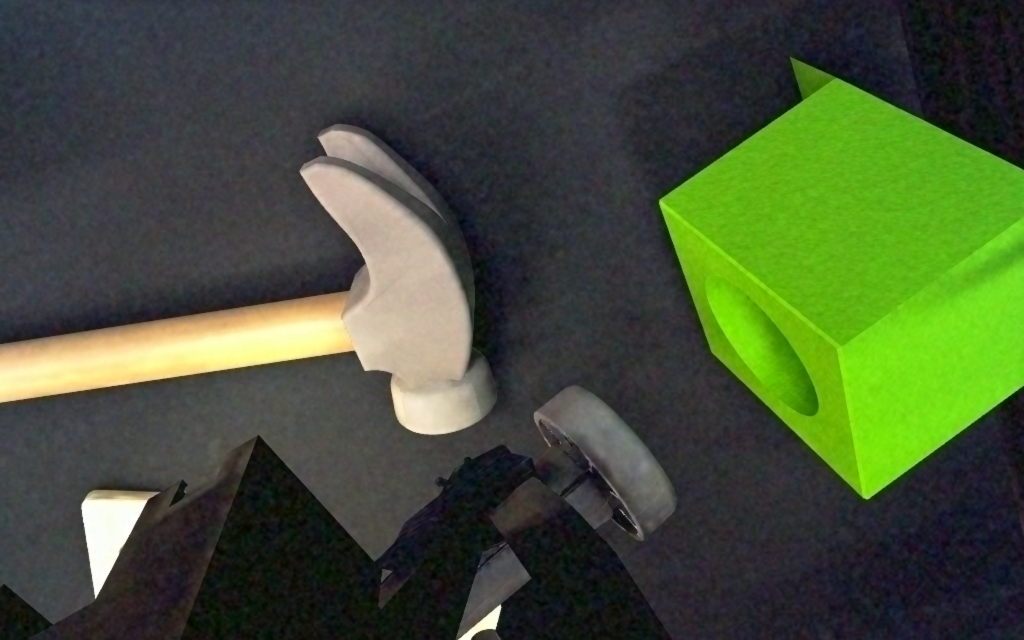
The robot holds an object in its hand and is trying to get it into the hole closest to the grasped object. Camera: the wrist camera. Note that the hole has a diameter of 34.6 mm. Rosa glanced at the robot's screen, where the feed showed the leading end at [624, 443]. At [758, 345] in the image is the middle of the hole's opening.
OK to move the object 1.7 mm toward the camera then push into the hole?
No. That move goes the wrong way. Swing the object's rear end 5.4° up in the image and 7.0° away from the camera, pivoting on its leading end. Move the object 1.7 mm away from the camera. Then guide it straight in.
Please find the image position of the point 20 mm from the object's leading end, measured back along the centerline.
[548, 510]
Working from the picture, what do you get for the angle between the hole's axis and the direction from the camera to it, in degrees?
74.3
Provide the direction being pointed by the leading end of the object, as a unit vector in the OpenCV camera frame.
[0.76, -0.61, 0.20]
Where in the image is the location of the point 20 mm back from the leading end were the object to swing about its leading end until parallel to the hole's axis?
[541, 502]
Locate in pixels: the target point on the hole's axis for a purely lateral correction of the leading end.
[622, 442]
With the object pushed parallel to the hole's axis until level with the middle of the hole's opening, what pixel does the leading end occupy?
[762, 346]
